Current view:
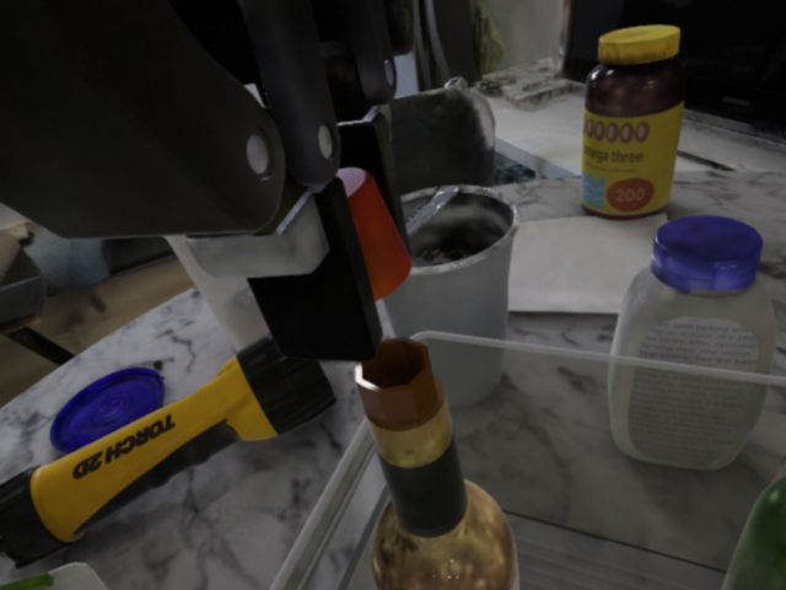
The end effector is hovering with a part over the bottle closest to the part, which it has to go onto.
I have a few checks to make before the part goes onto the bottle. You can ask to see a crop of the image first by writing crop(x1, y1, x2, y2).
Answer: crop(280, 220, 490, 430)
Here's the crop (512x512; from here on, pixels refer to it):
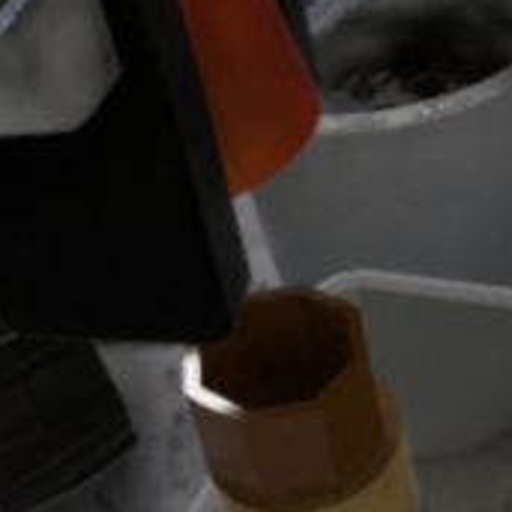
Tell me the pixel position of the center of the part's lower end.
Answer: x=197, y=143
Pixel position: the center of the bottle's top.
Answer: x=274, y=350
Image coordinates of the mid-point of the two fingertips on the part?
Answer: x=174, y=207
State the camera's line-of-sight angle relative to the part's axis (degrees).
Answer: 61.3°
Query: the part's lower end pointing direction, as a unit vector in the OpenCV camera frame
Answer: [0.30, 0.79, 0.53]
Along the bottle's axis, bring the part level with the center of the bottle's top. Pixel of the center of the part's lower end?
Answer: x=245, y=317
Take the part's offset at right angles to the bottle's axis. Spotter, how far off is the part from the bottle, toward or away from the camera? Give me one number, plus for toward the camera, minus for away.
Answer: -5.6 mm
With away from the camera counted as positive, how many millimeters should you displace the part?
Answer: -5.6 mm
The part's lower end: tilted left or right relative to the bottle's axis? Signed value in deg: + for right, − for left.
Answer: 6.3
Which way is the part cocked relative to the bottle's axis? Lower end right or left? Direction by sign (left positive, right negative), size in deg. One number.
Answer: -6.3
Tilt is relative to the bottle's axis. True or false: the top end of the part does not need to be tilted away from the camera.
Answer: True
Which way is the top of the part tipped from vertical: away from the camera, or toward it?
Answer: away
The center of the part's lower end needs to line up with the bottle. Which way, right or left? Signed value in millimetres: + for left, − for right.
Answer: -1.9
